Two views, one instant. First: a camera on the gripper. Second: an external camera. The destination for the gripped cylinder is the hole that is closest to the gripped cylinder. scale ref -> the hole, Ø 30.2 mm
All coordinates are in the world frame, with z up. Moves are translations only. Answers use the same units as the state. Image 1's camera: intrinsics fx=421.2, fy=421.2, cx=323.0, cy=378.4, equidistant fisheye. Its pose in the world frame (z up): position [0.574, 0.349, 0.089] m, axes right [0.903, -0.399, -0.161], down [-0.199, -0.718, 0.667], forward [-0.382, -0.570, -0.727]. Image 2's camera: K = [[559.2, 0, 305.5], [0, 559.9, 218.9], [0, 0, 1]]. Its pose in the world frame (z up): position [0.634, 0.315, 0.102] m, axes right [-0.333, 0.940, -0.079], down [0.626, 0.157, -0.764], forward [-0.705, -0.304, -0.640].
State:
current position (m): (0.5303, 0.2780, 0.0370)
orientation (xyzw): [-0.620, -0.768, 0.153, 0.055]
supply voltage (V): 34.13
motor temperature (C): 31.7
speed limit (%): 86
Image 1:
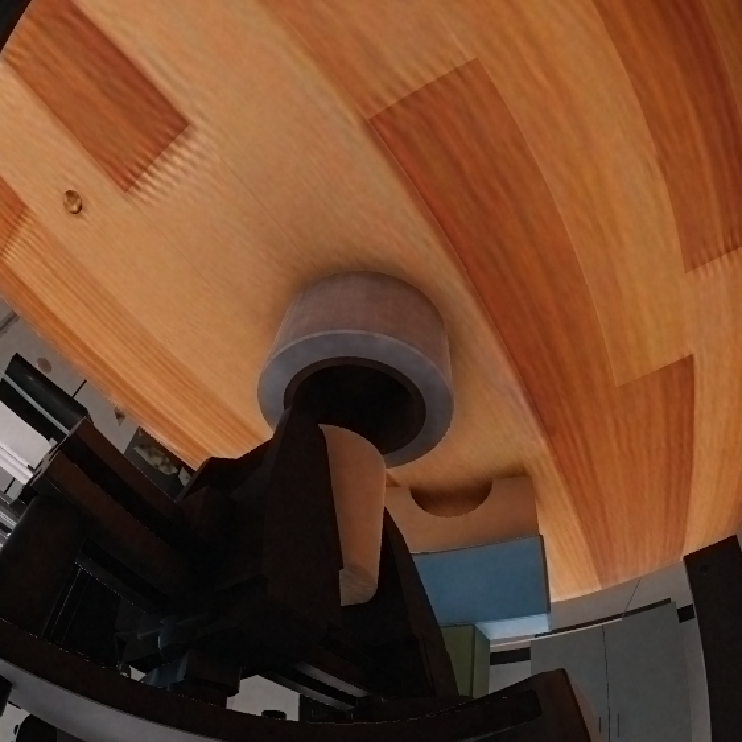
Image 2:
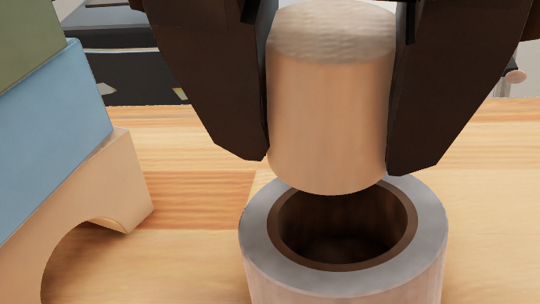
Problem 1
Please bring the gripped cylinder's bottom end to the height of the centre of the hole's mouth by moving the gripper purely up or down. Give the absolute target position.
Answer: (0.5303, 0.2780, 0.0254)
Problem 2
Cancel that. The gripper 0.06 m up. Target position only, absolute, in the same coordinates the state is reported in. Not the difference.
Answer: (0.5303, 0.2780, 0.0970)
